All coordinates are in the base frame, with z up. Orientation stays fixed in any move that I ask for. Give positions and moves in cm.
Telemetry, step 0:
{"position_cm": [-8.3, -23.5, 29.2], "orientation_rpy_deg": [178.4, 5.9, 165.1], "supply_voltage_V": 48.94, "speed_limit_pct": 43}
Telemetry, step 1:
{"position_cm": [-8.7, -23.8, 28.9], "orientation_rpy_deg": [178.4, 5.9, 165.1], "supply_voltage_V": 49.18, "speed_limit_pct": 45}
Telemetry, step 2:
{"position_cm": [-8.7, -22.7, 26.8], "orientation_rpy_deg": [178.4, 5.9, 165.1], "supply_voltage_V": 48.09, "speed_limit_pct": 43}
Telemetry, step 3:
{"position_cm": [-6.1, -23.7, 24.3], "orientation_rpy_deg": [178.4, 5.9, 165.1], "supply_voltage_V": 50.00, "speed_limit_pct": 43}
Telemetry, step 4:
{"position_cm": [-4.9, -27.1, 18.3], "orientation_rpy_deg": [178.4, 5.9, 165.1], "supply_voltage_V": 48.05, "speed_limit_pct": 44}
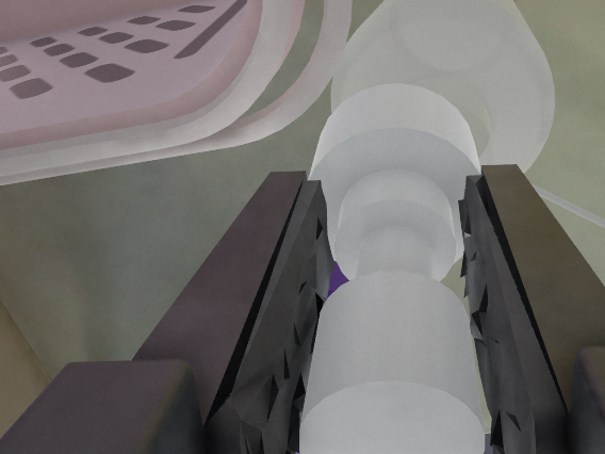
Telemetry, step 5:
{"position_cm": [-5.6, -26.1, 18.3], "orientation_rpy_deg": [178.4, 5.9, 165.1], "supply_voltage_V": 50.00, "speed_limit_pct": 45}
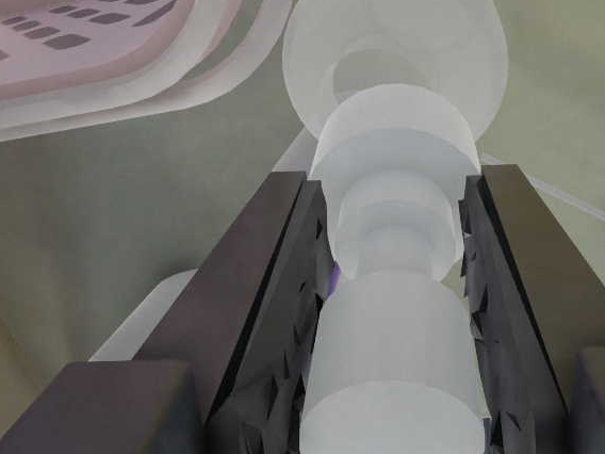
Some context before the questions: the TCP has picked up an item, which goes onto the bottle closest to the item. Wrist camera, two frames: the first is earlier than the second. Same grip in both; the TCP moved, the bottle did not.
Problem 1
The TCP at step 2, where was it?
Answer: [-8.7, -22.7, 26.8]
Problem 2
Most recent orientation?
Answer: [178.4, 5.9, 165.1]
